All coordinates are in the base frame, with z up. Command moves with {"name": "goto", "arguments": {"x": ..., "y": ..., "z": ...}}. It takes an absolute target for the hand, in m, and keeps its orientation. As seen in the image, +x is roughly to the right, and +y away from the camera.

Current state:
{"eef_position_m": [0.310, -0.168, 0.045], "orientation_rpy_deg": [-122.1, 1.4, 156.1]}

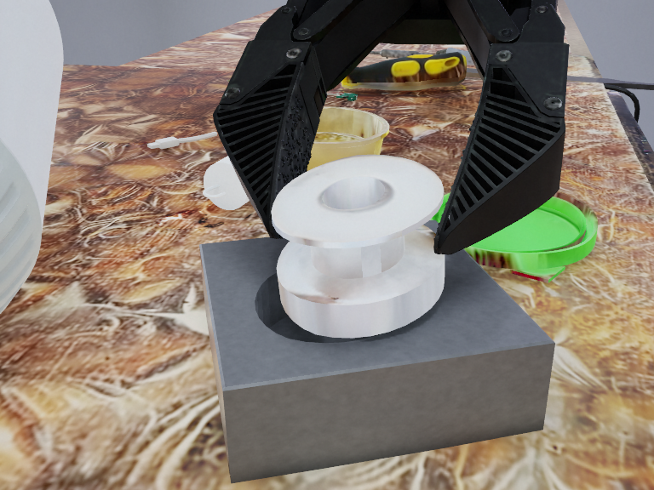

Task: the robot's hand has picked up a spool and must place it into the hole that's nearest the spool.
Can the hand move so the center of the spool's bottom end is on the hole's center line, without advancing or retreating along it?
{"name": "goto", "arguments": {"x": 0.303, "y": -0.167, "z": 0.045}}
